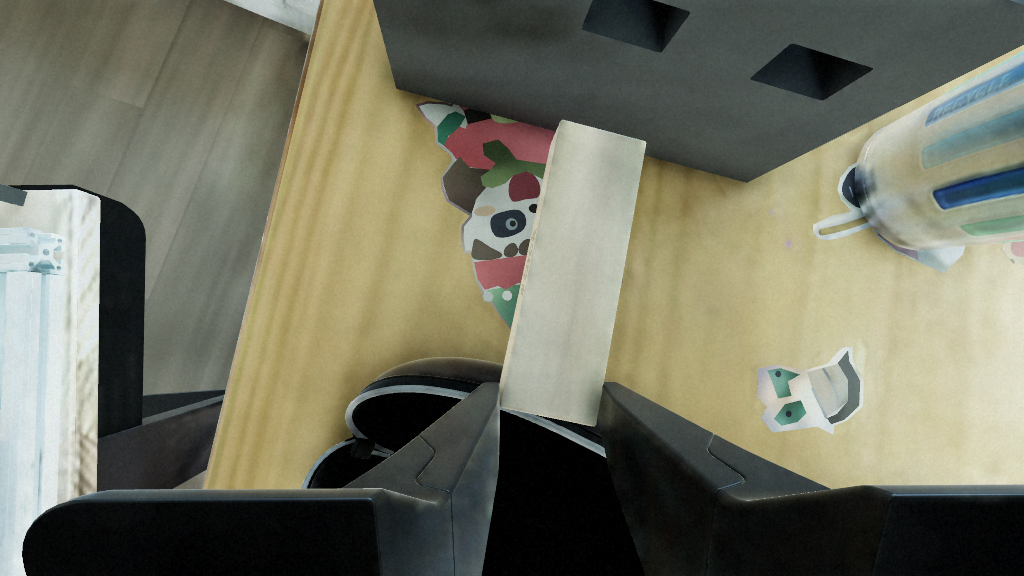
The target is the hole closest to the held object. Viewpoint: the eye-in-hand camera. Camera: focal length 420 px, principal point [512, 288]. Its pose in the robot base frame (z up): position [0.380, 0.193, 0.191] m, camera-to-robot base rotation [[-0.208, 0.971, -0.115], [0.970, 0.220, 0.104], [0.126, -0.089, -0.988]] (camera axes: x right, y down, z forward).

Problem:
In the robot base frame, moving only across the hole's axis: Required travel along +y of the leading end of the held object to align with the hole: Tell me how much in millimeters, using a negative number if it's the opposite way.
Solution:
4.9
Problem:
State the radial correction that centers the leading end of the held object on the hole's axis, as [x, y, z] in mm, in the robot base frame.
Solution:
[0.0, 4.9, -4.9]
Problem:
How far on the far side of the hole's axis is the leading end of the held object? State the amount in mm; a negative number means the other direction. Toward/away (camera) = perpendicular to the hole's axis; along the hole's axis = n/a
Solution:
-5.9
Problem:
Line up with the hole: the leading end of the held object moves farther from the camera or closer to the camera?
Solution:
Farther
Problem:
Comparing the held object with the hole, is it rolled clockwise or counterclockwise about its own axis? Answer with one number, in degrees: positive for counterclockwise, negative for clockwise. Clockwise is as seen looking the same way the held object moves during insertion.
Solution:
1
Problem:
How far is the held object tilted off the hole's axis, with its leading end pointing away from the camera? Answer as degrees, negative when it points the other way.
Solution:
2
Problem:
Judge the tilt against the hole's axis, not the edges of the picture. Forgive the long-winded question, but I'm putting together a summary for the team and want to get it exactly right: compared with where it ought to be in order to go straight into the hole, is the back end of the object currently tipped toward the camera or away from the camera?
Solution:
Toward
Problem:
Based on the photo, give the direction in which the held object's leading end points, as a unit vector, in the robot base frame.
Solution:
[-1.00, 0.00, -0.03]
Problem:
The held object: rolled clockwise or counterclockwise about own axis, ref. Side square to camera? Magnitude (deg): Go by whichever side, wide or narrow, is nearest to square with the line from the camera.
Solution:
Clockwise, 12°
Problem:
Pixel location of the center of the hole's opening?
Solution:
[632, 21]
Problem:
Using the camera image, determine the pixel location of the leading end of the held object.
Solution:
[596, 142]
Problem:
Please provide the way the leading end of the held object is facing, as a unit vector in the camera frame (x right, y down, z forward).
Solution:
[0.21, -0.97, 0.14]
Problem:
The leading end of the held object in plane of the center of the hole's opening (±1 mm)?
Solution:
No
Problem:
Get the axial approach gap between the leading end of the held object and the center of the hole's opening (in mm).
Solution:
43.0 mm
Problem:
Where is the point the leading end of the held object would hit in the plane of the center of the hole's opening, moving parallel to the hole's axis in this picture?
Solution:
[623, 4]
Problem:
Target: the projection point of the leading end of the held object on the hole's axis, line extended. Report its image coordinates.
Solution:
[606, 153]
